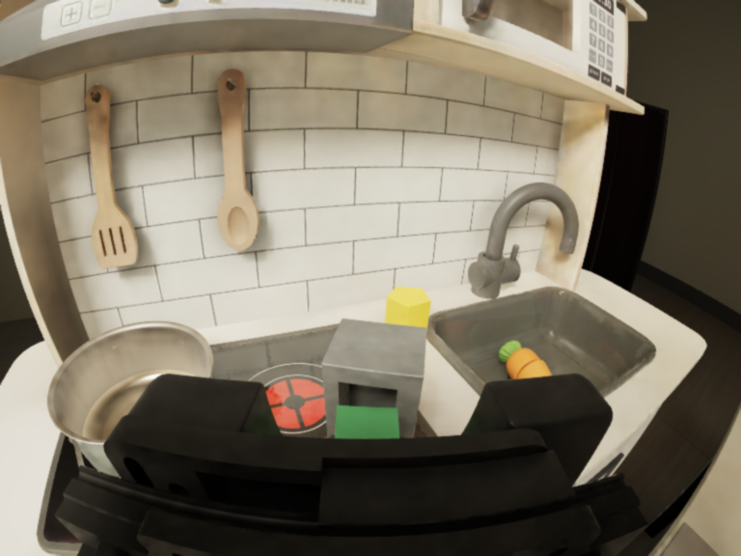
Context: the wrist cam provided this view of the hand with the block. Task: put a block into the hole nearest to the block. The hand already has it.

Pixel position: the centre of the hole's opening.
(366, 414)
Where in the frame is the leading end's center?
(362, 427)
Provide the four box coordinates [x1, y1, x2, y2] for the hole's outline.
[338, 381, 397, 442]
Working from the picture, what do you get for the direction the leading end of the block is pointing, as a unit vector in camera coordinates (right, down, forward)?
[-0.02, -0.60, 0.80]
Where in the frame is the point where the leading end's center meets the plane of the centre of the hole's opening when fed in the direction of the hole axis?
(366, 414)
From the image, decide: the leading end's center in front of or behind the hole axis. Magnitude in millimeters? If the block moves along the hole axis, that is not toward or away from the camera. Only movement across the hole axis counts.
0.2 mm in front
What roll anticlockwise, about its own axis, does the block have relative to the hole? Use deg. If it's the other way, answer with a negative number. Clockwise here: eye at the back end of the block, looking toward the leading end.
-5.8
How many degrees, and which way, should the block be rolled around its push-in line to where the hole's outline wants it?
5.8° counterclockwise.
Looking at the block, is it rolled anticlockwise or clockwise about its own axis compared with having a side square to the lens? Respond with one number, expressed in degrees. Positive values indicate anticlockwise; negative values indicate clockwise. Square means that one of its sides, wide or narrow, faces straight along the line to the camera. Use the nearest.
-5.7
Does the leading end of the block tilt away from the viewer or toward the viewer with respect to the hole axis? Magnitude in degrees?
10.5 degrees toward
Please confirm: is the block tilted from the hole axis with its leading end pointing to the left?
Yes
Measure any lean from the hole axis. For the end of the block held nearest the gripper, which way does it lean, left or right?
right
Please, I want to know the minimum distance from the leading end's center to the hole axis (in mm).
0.3
